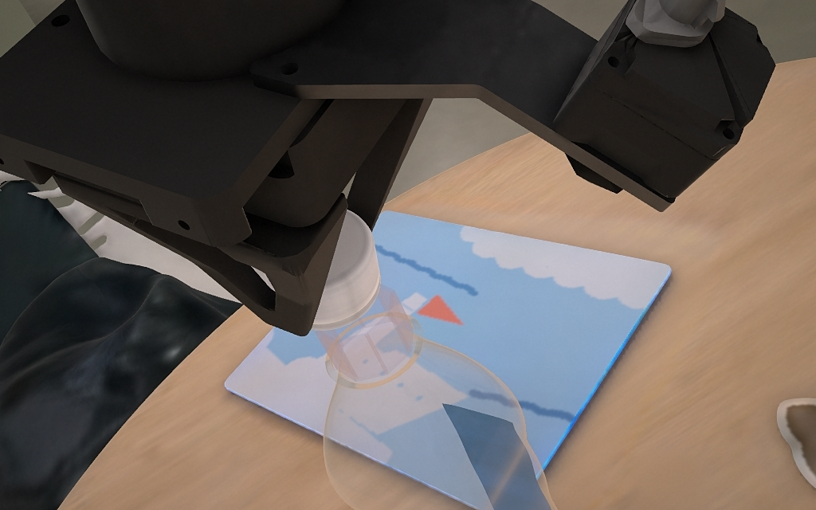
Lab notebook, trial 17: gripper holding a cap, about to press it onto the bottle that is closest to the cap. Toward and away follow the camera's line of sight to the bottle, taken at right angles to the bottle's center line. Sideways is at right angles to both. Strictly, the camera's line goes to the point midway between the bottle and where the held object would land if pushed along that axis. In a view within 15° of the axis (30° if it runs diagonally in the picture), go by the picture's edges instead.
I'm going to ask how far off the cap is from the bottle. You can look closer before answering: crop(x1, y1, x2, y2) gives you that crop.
crop(280, 200, 450, 370)
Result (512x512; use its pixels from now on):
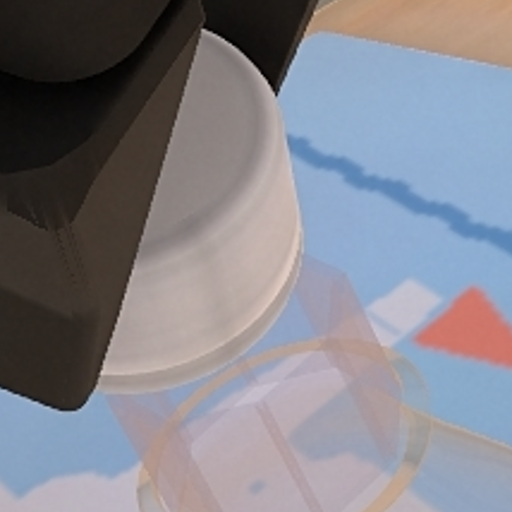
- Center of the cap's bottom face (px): [146, 270]
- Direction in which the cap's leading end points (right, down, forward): [0.09, 0.62, 0.78]
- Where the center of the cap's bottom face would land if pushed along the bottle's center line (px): [181, 335]
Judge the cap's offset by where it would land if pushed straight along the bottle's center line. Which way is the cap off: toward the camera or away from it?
Away from the camera, 3.6 mm.
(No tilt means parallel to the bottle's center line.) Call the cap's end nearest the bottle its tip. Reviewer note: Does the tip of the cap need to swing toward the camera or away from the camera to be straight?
The tip needs to swing 19.1° toward the camera.
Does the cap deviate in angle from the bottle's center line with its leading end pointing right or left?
Left
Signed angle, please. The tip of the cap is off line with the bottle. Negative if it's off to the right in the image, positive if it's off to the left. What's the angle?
7.9°
